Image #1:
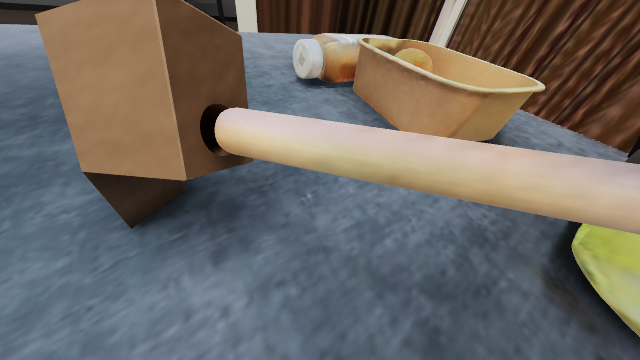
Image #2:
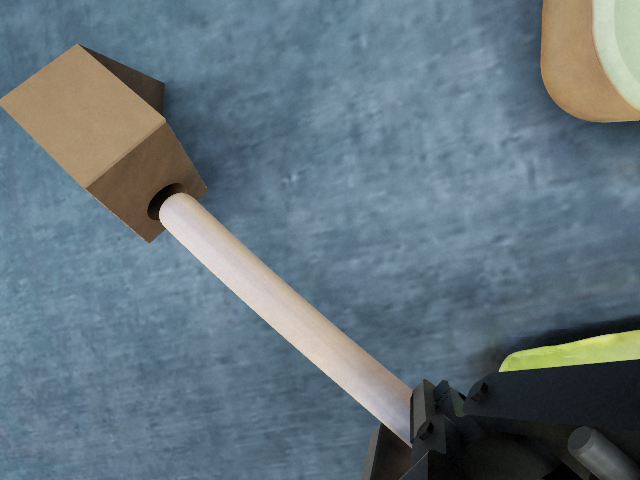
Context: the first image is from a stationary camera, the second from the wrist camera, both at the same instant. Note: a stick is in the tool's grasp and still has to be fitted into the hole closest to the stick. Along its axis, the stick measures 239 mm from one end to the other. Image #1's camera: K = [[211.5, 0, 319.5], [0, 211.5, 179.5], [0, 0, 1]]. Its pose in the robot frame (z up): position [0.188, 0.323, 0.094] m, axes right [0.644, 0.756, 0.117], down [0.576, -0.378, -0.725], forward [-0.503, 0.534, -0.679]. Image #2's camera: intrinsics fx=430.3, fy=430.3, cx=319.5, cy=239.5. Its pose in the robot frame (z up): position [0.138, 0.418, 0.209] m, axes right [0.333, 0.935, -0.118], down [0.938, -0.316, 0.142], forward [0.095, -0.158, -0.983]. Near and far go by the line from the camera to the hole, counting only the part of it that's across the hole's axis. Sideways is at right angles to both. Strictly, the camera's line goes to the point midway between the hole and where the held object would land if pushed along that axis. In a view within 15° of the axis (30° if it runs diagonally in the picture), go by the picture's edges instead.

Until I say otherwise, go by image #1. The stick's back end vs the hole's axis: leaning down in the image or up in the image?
down
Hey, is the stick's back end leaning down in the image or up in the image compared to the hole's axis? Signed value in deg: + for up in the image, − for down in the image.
-8
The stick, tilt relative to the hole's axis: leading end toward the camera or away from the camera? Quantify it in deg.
toward, 2°
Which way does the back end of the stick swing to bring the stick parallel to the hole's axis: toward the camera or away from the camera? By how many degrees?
toward, 2°
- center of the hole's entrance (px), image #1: (221, 130)
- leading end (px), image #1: (225, 129)
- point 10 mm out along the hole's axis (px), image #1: (246, 130)
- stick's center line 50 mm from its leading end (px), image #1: (375, 155)
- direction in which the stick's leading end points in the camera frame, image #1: [-0.95, -0.20, 0.23]
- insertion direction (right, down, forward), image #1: [-0.95, -0.07, 0.30]
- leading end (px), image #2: (169, 203)
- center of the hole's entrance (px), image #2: (167, 201)
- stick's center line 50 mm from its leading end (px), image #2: (267, 291)
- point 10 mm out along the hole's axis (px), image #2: (184, 218)
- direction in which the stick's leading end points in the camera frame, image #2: [-0.75, -0.65, 0.12]
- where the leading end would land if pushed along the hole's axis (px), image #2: (167, 201)
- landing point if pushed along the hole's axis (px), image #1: (221, 129)
